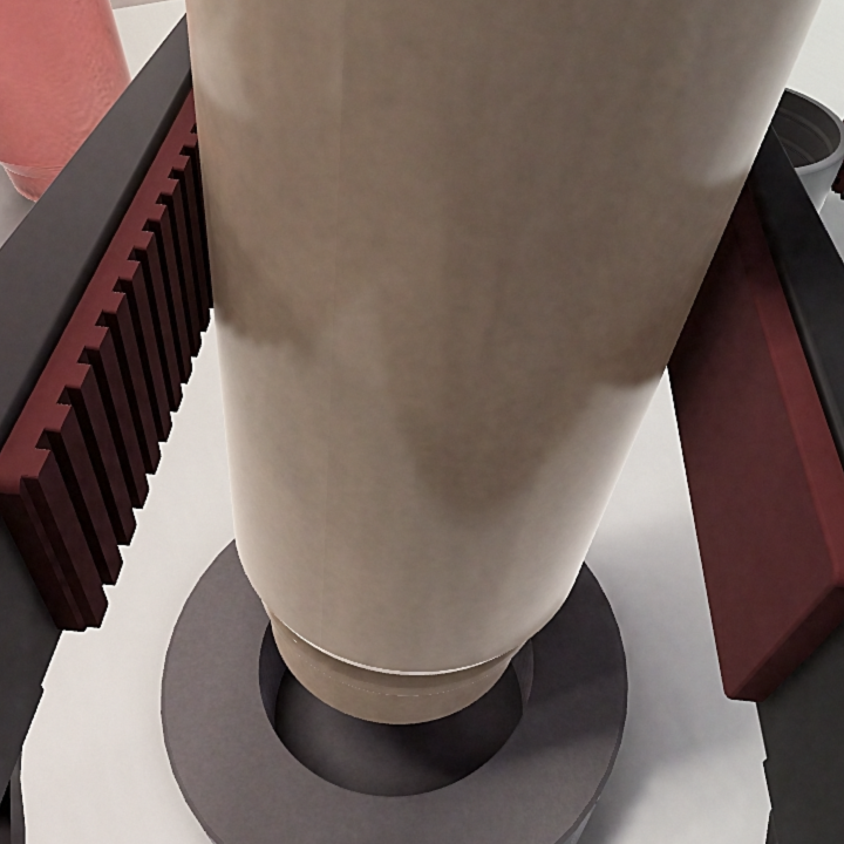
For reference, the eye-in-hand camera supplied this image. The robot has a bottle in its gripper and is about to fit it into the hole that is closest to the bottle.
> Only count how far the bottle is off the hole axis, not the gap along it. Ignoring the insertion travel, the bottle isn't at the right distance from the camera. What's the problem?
It's too far from the camera.
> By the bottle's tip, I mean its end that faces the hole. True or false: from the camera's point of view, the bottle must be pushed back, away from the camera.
False
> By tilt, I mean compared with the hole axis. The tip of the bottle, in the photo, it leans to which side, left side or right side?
left
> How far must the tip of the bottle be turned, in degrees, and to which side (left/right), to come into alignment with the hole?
6 degrees, right
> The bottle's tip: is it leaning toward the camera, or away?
toward
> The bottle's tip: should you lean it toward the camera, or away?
away
